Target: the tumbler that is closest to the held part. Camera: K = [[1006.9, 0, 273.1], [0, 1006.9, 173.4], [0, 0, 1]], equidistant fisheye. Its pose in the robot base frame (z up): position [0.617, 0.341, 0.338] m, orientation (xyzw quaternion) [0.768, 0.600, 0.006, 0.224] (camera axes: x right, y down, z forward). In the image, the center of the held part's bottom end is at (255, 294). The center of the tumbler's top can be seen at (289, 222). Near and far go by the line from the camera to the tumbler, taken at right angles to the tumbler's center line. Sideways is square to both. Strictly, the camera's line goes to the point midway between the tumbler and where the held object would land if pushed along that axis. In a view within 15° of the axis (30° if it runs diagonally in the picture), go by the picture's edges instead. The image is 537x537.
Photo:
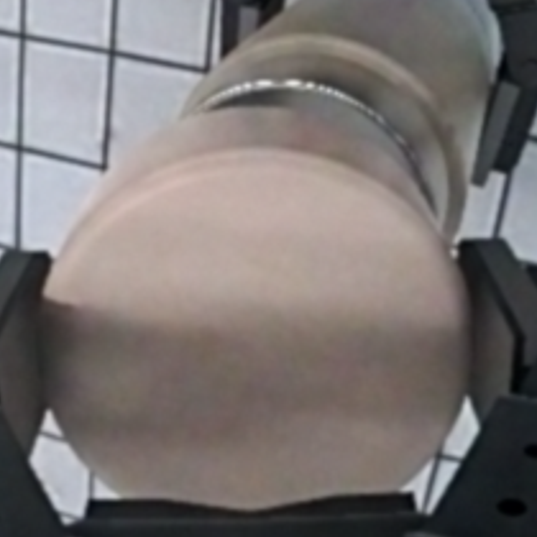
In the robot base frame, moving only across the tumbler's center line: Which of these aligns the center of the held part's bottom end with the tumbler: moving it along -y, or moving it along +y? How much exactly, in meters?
0.0015 m -y

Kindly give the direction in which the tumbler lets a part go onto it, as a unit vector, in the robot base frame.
[0.00, 0.00, -1.00]

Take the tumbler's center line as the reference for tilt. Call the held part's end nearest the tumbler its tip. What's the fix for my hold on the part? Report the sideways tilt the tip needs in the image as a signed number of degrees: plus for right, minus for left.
12°

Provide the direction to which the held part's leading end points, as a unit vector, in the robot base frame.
[-0.01, -0.29, -0.96]

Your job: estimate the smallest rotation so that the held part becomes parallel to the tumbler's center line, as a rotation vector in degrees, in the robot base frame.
[17, -1, 0]

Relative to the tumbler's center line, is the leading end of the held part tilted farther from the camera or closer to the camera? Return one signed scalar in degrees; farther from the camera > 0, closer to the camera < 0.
11

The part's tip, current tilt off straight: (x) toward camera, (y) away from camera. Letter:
y
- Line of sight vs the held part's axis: 24°
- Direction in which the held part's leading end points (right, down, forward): [-0.02, -0.30, 0.95]
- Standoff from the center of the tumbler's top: 0.0292 m
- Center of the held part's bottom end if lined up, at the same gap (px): (245, 292)
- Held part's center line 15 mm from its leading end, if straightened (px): (228, 339)
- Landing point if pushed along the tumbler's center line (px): (297, 223)
